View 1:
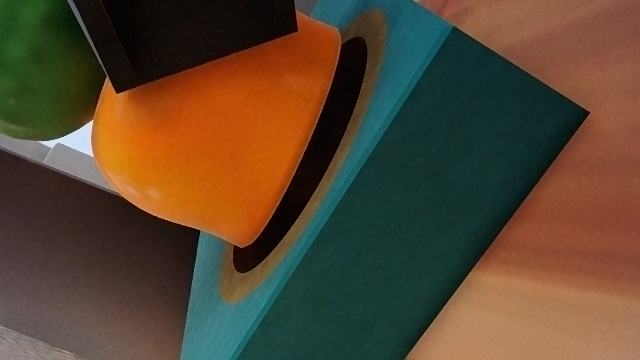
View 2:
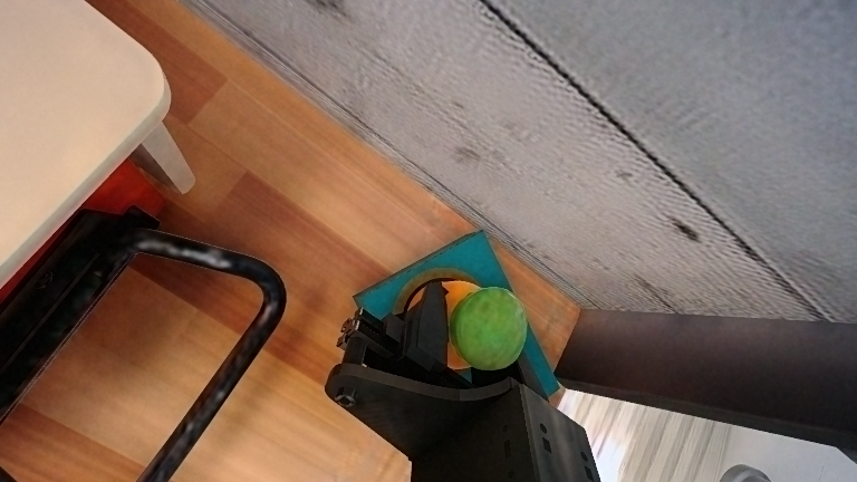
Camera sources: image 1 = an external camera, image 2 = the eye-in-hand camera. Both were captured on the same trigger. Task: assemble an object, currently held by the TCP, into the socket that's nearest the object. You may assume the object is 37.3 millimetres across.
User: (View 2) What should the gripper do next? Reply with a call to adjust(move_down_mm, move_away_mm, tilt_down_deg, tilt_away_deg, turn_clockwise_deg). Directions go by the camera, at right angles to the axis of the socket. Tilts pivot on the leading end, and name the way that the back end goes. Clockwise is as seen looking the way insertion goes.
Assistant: adjust(-0.2, 2.3, 1, -6, 0)
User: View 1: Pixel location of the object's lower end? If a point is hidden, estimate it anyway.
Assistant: x=290, y=139
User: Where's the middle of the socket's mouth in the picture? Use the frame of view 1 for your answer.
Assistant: x=294, y=152
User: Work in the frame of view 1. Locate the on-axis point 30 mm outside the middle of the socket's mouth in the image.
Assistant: x=118, y=60
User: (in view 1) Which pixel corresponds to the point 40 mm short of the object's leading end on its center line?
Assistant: x=38, y=28
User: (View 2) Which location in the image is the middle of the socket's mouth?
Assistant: x=444, y=321
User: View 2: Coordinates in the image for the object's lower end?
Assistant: x=441, y=321
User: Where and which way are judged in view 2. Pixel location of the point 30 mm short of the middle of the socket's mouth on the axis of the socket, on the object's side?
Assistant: x=473, y=326
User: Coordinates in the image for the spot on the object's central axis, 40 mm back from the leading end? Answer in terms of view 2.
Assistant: x=491, y=328
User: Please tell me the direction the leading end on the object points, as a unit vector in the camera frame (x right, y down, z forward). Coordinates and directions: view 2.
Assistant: [-0.45, 0.09, 0.89]
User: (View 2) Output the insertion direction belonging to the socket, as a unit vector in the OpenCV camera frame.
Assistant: [-0.35, 0.10, 0.93]
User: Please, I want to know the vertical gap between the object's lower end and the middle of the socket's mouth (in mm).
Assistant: 2 mm
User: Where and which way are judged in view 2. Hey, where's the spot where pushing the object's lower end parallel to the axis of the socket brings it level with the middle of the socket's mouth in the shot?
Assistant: x=439, y=321
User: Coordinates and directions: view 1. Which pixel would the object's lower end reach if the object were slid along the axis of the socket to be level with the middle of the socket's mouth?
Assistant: x=301, y=145
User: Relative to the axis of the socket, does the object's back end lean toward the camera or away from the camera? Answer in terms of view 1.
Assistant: Away
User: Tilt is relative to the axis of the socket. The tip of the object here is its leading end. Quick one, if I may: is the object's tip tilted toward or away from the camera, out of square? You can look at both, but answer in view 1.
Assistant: Toward
